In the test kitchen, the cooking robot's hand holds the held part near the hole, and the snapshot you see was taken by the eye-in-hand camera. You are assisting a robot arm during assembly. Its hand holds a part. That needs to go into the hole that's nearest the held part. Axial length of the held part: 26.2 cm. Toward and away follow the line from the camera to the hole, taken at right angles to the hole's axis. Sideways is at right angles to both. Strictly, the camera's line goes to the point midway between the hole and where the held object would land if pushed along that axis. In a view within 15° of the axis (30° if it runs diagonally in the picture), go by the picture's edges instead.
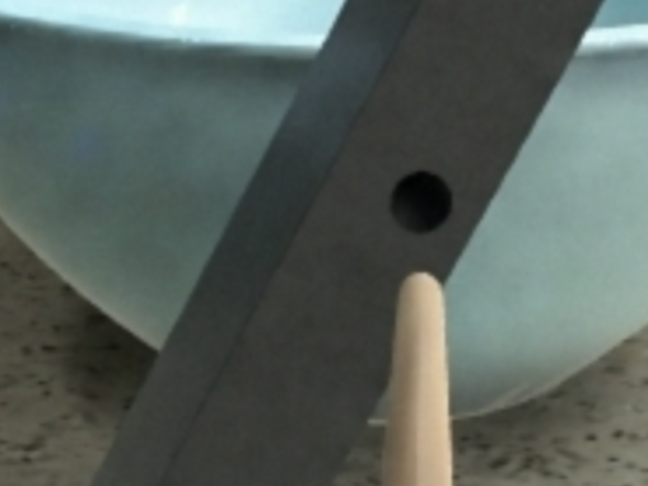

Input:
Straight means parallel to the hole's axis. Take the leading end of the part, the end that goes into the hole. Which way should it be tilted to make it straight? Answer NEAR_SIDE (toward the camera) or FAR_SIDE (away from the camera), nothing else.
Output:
NEAR_SIDE

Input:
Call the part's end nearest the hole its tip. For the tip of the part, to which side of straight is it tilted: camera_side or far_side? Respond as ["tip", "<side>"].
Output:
["tip", "far_side"]

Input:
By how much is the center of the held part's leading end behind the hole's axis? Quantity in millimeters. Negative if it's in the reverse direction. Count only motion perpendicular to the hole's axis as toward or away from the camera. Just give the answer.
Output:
-2

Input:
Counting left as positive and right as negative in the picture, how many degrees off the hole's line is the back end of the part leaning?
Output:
8°

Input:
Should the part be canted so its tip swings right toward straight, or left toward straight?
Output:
Left
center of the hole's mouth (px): x=421, y=202
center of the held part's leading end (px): x=420, y=286
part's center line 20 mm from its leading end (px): x=418, y=385
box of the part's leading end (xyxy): [401, 267, 440, 304]
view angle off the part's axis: 22°
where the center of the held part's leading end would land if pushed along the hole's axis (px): x=384, y=194
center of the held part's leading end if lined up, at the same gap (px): x=461, y=295
